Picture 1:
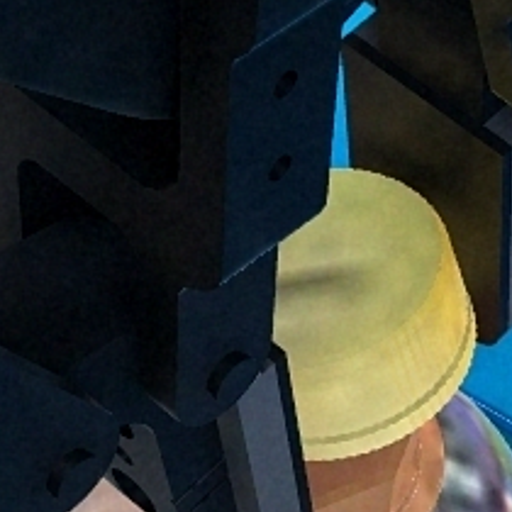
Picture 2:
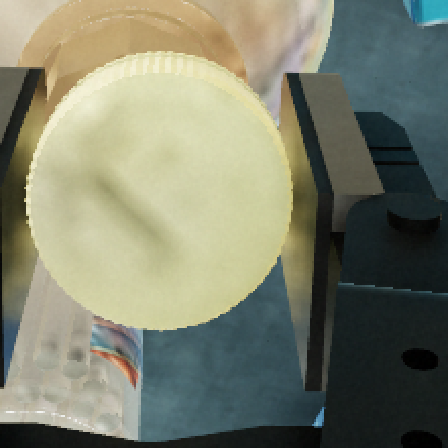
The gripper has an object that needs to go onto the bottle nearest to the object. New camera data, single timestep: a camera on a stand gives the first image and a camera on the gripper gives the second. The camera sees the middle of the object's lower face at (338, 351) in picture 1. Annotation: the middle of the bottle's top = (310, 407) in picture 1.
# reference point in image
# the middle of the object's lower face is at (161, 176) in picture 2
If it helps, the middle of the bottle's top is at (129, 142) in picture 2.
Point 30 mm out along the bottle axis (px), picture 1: (320, 269)
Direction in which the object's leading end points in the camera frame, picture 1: [0.17, 0.62, 0.76]
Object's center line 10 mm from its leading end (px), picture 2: (161, 194)
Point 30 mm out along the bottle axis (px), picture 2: (125, 288)
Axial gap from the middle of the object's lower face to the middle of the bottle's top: 7.8 mm
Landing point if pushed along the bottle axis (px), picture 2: (161, 142)
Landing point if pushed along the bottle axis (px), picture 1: (335, 384)
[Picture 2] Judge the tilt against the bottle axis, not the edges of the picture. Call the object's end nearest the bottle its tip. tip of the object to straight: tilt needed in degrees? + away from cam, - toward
-20°
